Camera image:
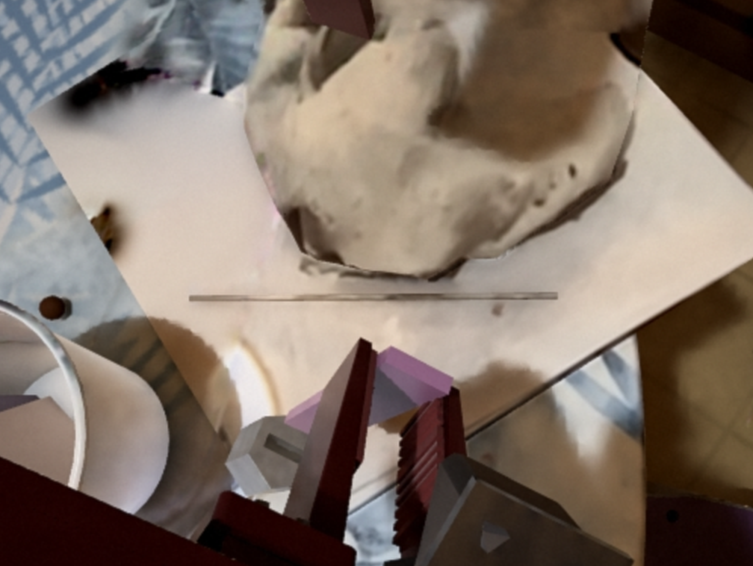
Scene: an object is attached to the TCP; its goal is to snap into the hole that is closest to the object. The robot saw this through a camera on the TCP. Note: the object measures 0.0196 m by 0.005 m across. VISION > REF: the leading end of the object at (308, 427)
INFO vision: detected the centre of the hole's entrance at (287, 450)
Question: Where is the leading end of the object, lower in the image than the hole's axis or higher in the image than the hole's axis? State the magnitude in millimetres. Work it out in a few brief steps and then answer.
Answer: Leading end at (308, 427), hole at (287, 450)
Gap along the axis ≈ 30.8 mm
Pushed straight in, it lands at (281, 439)
Its miss has a component of 12.7 px toward the top of the picture
Scale that way ≈ 2.37 px/mm
Offset = 12.7 / 2.37 = 5.4 mm
=> 5.4 mm higher
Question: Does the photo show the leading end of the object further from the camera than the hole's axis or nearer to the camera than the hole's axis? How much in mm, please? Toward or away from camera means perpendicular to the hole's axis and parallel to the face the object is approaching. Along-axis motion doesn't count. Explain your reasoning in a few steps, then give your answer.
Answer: Leading end at (308, 427), hole at (287, 450)
Gap along the axis ≈ 30.8 mm
Pushed straight in, it lands at (281, 439)
Its miss has a component of 1.5 px nearer to the camera
Scale that way ≈ 2.22 px/mm
Offset = 1.5 / 2.22 = 0.7 mm
=> 0.7 mm nearer
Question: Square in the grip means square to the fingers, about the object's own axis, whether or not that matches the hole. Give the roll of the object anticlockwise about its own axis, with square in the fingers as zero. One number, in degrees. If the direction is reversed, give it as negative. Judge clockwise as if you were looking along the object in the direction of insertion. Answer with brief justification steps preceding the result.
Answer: Across its leading end, its midline runs from (286, 416) to (330, 437)
Square in the fingers, that would run from (286, 416) to (330, 438)
So it's rolled about 1° anticlockwise
=> 1
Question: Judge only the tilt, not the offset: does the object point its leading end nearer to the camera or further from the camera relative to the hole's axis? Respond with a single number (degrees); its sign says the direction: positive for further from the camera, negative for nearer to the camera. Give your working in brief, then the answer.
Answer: If it were straight, the object would be seen about 24° from end-on
It's seen about 19° from end-on
Its back end leans 24 - 19 = 5° nearer to the camera, so its leading end points further from the camera
=> 5
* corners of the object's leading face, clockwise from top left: (288, 411), (332, 431), (328, 443), (283, 422)
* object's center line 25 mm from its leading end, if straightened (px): (334, 416)
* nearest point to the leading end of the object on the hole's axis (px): (314, 439)
